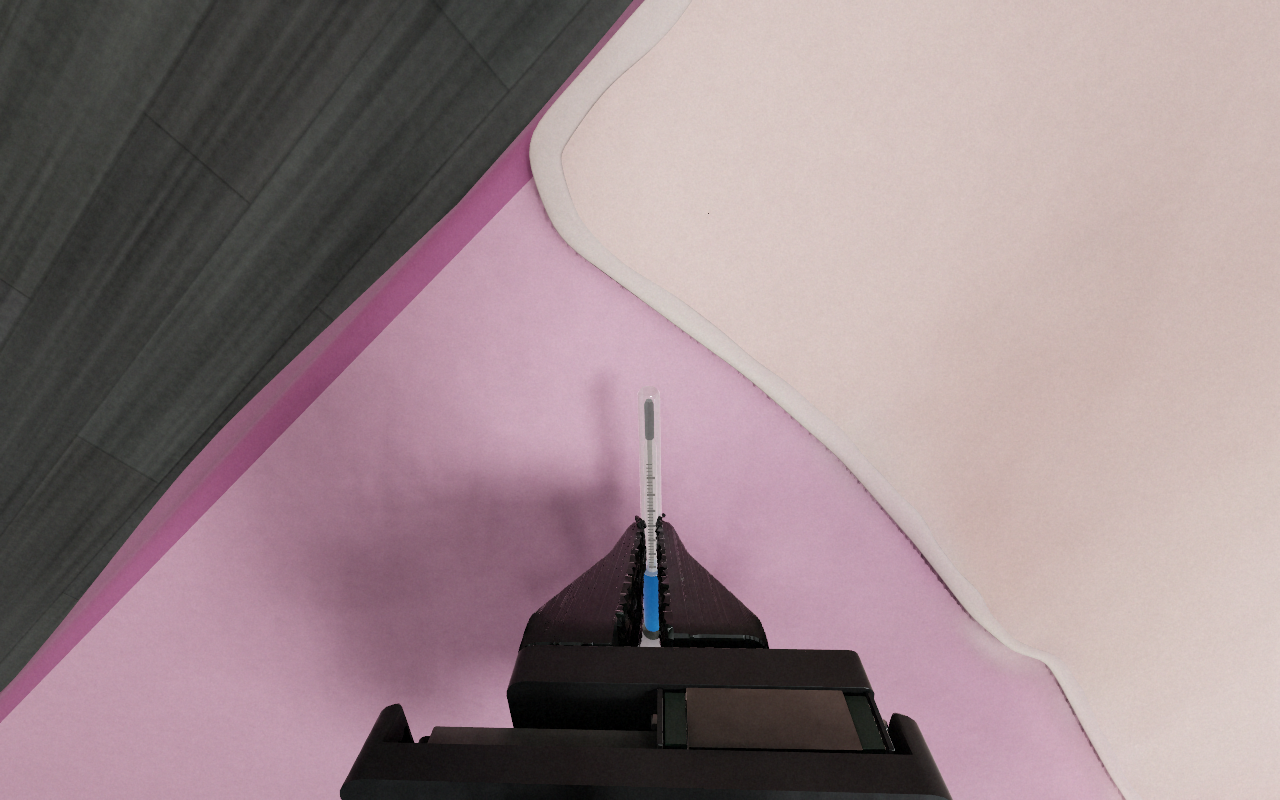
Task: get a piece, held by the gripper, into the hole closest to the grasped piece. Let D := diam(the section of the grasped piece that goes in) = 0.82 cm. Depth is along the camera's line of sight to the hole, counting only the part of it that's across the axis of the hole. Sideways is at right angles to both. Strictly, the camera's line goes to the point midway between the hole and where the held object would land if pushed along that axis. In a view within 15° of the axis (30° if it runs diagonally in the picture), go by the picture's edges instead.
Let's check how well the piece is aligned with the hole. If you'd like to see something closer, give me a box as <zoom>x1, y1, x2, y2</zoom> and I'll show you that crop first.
<zoom>600, 560, 700, 660</zoom>
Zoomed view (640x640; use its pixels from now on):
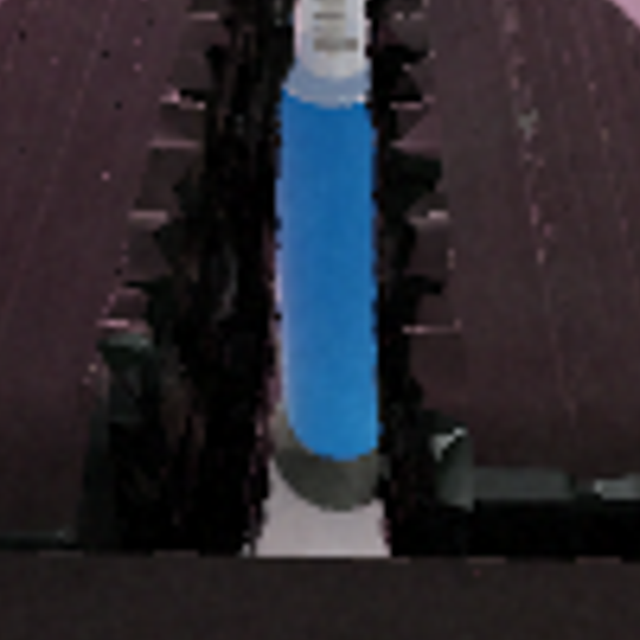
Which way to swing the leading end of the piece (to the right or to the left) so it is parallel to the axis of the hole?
left
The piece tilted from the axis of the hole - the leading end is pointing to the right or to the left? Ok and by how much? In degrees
14° right
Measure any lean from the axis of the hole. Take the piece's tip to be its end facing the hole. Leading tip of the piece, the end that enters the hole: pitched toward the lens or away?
Toward the lens
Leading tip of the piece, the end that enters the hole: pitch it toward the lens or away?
Away
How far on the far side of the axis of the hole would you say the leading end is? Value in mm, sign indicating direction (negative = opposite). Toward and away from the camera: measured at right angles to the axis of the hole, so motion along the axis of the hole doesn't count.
2
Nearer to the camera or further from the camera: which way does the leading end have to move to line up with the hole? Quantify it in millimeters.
2 mm nearer
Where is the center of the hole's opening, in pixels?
(335, 440)
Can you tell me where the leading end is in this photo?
(341, 410)
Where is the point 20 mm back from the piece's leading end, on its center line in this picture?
(338, 243)
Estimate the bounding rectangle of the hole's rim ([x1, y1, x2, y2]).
[268, 371, 401, 511]
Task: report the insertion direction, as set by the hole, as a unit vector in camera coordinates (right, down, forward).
[-0.17, 0.70, 0.69]
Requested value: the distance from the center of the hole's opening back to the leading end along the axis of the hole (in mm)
1
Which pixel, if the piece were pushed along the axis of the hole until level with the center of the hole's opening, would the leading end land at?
(338, 417)
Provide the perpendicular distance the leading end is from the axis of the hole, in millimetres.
2
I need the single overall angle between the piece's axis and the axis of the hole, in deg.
15
